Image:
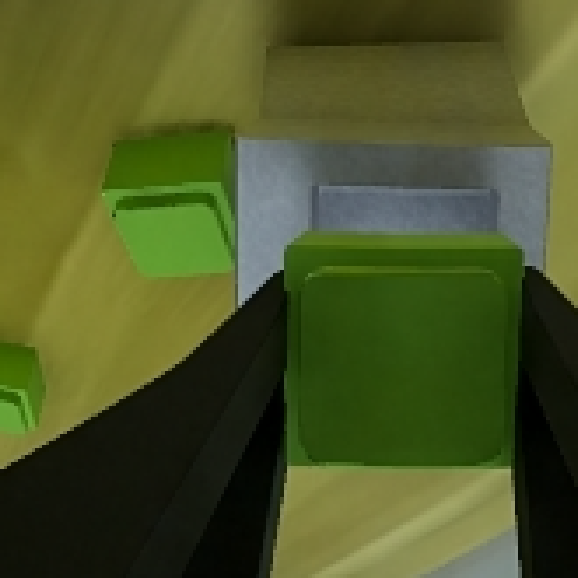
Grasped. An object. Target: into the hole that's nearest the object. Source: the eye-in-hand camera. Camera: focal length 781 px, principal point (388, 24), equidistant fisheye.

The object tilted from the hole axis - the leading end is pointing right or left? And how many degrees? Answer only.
0.0°
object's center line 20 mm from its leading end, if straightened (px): (402, 389)
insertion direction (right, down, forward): [0.02, -0.01, 1.00]
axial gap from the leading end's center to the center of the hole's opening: 21.1 mm

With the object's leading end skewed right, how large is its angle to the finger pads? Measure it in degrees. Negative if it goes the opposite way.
-0.4
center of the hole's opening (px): (402, 277)

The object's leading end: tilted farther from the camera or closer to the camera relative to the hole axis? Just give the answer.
farther

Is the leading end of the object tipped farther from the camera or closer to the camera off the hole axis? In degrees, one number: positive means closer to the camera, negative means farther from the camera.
-9.8
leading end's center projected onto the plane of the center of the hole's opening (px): (402, 287)
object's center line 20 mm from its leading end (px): (402, 365)

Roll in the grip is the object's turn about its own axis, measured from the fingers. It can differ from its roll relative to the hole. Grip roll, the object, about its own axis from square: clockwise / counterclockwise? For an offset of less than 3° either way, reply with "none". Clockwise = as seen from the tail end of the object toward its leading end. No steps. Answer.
none
